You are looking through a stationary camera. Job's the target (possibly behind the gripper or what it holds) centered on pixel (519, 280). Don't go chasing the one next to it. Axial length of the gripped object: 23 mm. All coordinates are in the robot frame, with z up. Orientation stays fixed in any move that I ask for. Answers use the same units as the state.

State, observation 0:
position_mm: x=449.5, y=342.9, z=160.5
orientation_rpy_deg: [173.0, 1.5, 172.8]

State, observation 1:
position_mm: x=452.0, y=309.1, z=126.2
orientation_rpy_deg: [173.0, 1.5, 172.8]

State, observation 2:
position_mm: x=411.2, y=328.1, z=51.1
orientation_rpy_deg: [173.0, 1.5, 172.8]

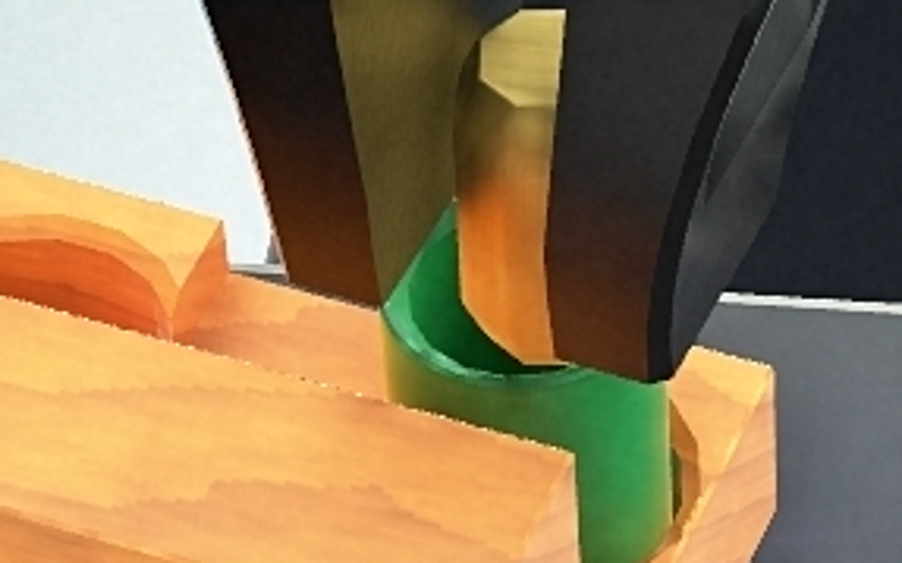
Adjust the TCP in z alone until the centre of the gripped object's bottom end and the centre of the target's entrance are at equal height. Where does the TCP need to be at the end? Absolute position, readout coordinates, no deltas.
x=411.2, y=328.1, z=48.6
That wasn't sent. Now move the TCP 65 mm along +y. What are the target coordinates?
x=411.2, y=393.1, z=51.1
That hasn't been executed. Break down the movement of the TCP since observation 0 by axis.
x=-38.3, y=-14.8, z=-109.4
